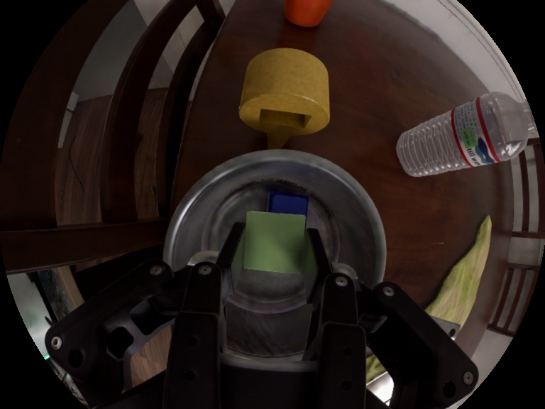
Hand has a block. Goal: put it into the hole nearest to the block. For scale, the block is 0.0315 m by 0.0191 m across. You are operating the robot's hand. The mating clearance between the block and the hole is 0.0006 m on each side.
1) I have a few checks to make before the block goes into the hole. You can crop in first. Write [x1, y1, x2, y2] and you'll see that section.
[170, 40, 400, 270]
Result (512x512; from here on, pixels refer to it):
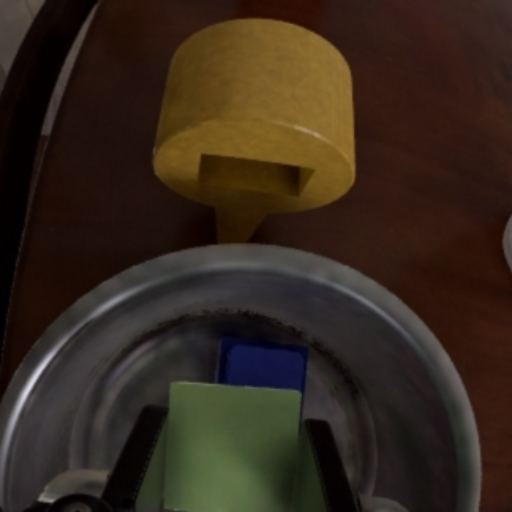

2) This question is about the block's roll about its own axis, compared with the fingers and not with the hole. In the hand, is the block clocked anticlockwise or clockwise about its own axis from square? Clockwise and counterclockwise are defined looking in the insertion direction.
anticlockwise

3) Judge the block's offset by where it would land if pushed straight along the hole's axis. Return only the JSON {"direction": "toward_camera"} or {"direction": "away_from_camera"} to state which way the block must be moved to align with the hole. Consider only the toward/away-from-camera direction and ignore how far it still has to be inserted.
{"direction": "away_from_camera"}

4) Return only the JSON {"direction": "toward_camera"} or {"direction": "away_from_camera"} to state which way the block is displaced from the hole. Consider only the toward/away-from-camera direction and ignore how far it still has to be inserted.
{"direction": "toward_camera"}

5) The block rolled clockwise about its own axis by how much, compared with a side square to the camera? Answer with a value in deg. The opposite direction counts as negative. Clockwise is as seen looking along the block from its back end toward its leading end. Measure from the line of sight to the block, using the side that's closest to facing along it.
-4.5

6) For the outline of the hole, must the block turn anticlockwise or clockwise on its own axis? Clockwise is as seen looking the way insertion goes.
clockwise

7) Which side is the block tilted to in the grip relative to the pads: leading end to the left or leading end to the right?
left

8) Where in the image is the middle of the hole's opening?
(252, 176)

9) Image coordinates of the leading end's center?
(238, 386)

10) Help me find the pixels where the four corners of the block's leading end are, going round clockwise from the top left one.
(170, 381), (185, 382), (297, 390), (301, 391)

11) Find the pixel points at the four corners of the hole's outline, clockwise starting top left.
(198, 153), (316, 169), (298, 197), (196, 184)

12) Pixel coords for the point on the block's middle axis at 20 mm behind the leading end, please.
(232, 462)

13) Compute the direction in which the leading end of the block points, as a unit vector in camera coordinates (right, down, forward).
[0.07, -1.00, 0.03]

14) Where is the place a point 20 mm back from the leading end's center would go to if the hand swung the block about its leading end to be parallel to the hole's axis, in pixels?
(231, 462)

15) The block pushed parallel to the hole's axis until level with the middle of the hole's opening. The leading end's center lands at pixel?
(255, 168)
